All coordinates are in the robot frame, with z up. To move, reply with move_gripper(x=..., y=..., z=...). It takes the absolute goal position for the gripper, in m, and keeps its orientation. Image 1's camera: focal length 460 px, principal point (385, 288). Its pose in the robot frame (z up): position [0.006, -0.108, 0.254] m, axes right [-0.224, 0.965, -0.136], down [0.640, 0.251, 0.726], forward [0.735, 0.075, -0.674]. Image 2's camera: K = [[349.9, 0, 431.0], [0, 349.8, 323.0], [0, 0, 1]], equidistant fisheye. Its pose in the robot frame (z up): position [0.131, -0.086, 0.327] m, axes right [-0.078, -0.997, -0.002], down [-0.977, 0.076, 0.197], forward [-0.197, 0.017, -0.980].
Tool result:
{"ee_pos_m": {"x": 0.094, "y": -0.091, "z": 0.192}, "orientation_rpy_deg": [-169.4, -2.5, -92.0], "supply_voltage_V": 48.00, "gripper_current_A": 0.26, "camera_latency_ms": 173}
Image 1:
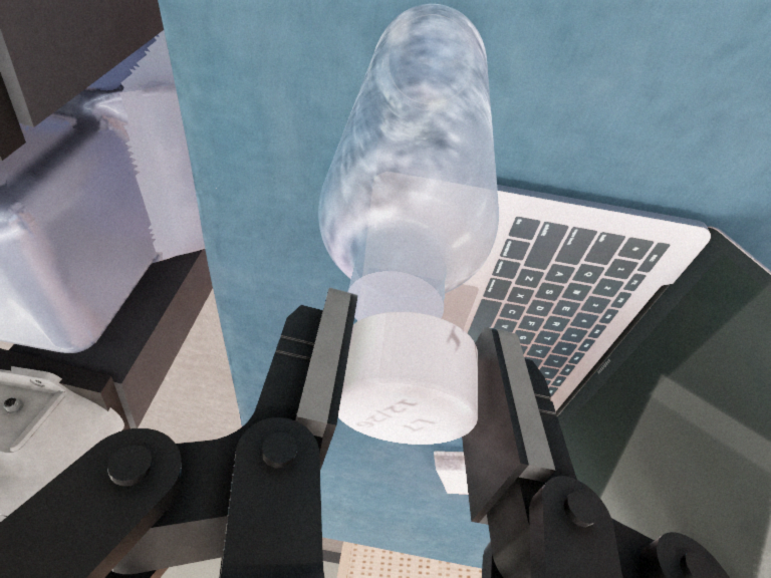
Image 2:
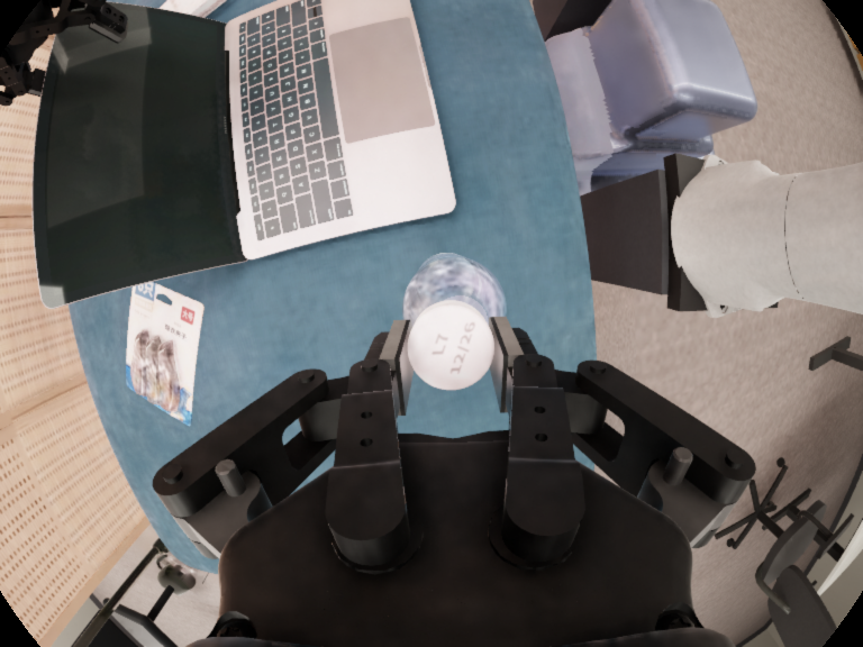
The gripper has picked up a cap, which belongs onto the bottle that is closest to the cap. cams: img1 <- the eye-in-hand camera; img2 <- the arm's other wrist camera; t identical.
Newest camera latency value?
173 ms
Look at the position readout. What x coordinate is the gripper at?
0.094 m
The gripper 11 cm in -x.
move_gripper(x=-0.016, y=-0.091, z=0.192)
